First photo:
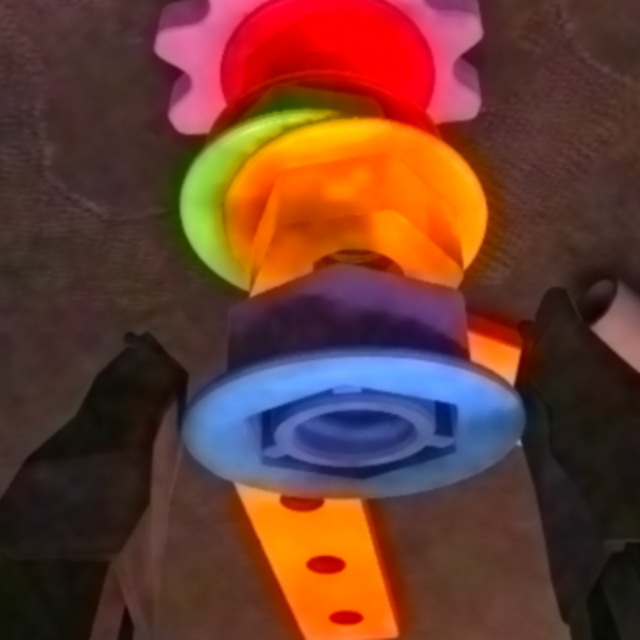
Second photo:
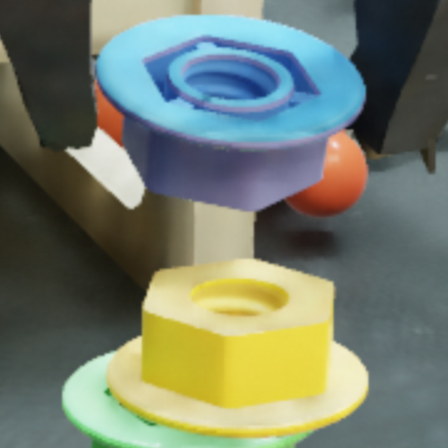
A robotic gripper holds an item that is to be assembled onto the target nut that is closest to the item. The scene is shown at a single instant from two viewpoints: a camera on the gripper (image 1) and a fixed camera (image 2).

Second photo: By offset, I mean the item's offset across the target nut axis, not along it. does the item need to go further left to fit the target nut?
no

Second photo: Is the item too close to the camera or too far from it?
Too far

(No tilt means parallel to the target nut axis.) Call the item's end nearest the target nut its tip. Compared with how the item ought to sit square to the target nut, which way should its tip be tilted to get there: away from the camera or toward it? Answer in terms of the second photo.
Toward it

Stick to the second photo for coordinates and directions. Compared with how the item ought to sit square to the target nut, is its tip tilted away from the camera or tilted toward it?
Away from the camera

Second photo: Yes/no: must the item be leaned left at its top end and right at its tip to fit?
yes

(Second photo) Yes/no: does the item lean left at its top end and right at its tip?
no
